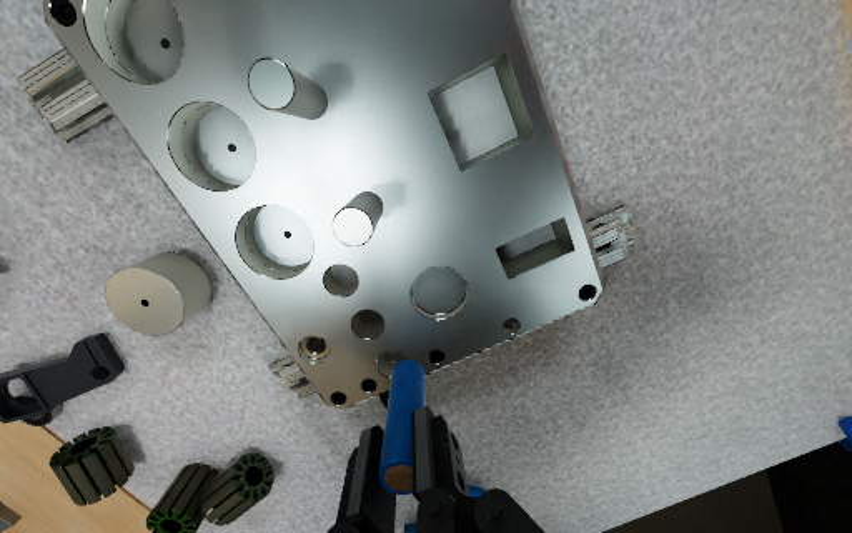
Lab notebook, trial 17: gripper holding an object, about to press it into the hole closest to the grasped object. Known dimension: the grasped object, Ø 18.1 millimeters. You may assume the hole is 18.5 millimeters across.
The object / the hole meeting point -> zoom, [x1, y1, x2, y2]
[300, 290, 490, 480]
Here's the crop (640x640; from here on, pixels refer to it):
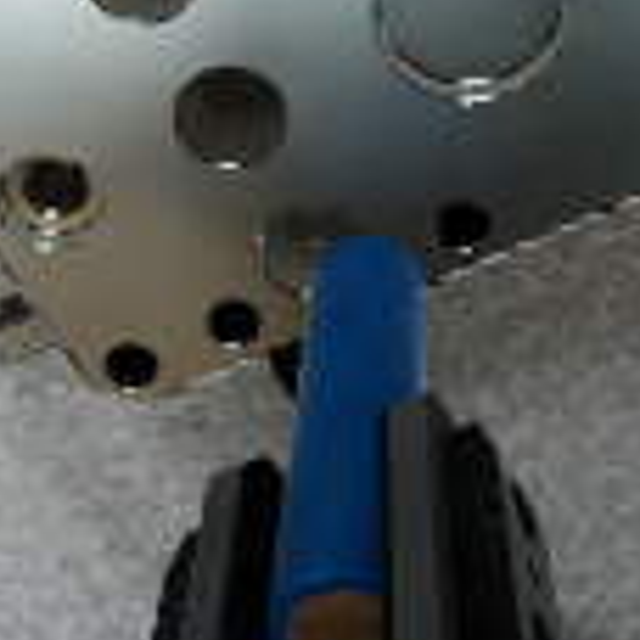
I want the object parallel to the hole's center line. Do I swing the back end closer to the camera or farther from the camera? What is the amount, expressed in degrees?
Farther, 0.1°
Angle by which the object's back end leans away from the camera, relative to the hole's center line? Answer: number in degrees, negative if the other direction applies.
-0.1
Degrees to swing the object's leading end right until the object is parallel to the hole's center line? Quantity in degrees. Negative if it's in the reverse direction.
-0.8
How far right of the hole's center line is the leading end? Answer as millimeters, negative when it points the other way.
9.5
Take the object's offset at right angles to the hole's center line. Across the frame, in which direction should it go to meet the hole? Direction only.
left
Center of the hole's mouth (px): (313, 251)
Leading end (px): (367, 279)
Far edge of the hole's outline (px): (310, 295)
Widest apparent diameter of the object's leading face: 110 px
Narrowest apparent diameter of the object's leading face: 91 px
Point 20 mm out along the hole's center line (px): (304, 328)
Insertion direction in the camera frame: [-0.03, -0.34, 0.94]
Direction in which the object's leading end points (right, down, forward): [-0.01, -0.34, 0.94]
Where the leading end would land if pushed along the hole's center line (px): (368, 237)
